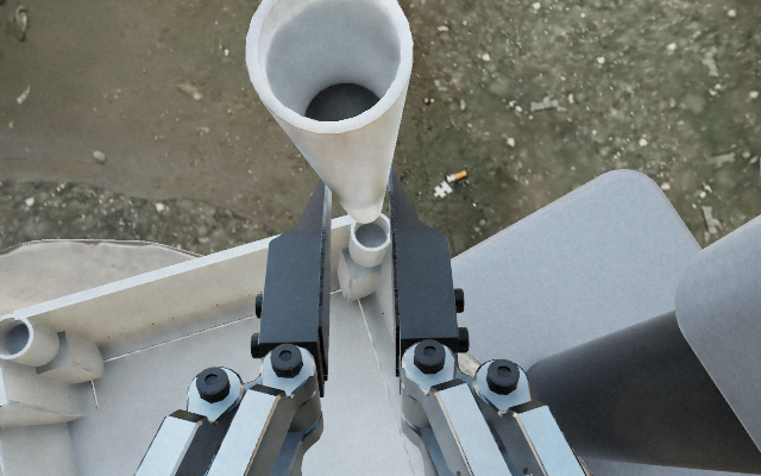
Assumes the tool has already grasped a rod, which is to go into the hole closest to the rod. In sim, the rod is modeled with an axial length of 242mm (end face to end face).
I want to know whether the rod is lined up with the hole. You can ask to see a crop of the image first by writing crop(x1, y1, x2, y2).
crop(310, 140, 460, 290)
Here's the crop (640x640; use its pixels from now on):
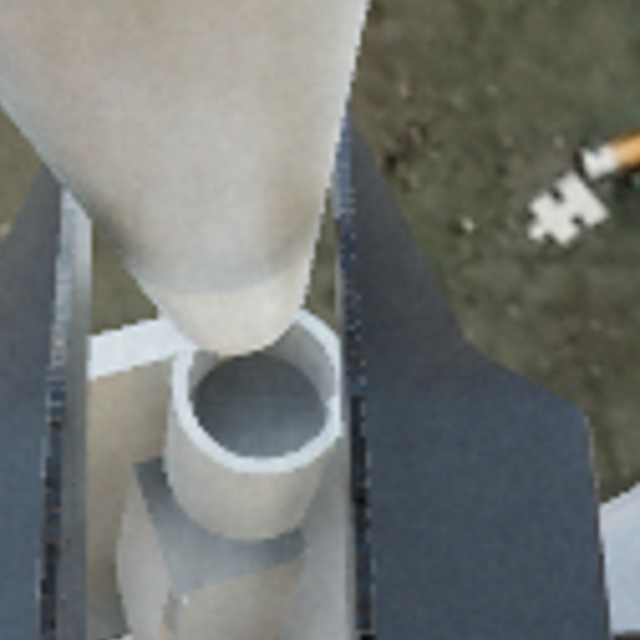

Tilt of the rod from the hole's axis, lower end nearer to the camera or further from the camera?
Further

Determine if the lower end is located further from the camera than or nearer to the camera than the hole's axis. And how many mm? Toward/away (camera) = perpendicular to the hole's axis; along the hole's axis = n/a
Further, 4 mm

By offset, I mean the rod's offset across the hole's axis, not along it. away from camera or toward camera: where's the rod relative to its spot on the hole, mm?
away from camera, 4 mm

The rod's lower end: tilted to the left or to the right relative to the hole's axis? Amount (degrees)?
Right, 1 degree

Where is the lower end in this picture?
(231, 279)

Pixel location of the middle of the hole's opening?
(262, 386)

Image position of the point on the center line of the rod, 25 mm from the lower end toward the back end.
(227, 263)

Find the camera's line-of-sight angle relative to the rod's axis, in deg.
3 degrees

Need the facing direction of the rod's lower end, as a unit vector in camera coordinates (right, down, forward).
[-0.01, 0.01, 1.00]

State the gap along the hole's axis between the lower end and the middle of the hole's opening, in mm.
21 mm

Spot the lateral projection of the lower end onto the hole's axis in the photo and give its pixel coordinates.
(273, 328)

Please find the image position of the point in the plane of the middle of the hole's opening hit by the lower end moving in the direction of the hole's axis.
(222, 340)

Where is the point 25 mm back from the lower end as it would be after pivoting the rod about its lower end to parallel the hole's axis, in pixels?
(242, 194)
